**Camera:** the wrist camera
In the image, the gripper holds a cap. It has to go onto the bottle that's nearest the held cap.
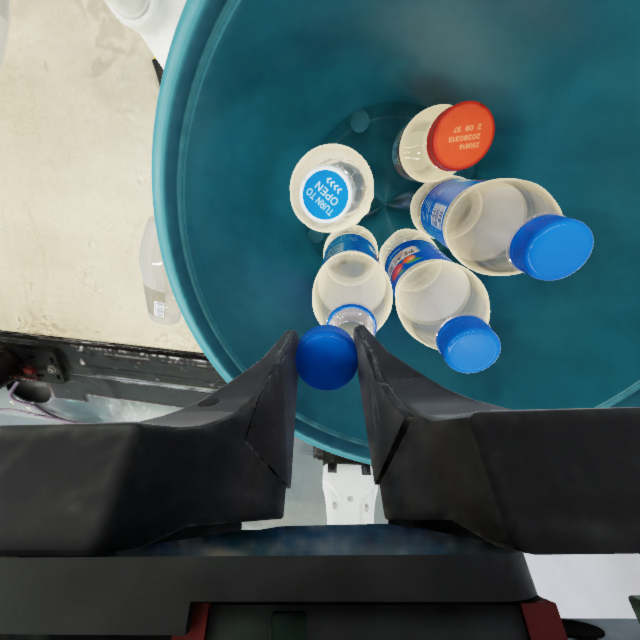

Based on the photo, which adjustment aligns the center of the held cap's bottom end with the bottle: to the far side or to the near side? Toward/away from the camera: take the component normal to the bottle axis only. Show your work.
Leading end at (326, 353), bottle at (351, 338)
Gap along the axis ≈ 21.3 mm
Pushed straight on, it lands at (329, 333)
Its miss has a component of 4.2 px to the near side
Scale that way ≈ 1.51 px/mm
Offset = 4.2 / 1.51 = 2.8 mm
Final answer: Far side

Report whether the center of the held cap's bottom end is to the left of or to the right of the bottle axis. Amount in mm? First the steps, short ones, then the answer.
Leading end at (326, 353), bottle at (351, 338)
Gap along the axis ≈ 21.3 mm
Pushed straight on, it lands at (329, 333)
Its miss has a component of 22.6 px left
Scale that way ≈ 1.75 px/mm
Offset = 22.6 / 1.75 = 12.9 mm
Final answer: Left, 12.9 mm

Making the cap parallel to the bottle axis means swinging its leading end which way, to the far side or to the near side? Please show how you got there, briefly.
Leading end at (326, 353)
10 mm back along its center line: (326, 360)
If it were straight, that would be at (325, 365)
The difference has a component of 4.2 px to the near side
At about 1.73 px/mm, that's 4.2 / 1.73 = 2.4 mm
Its rear end leans asin(2.4 / 10) = 14° that way, so its leading end points to the far side
Final answer: Near side
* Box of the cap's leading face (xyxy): [296, 324, 356, 381]
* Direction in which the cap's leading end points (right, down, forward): [0.02, -0.22, 0.98]
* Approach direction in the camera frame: [0.09, -0.45, 0.89]
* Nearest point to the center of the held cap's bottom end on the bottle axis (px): (351, 359)
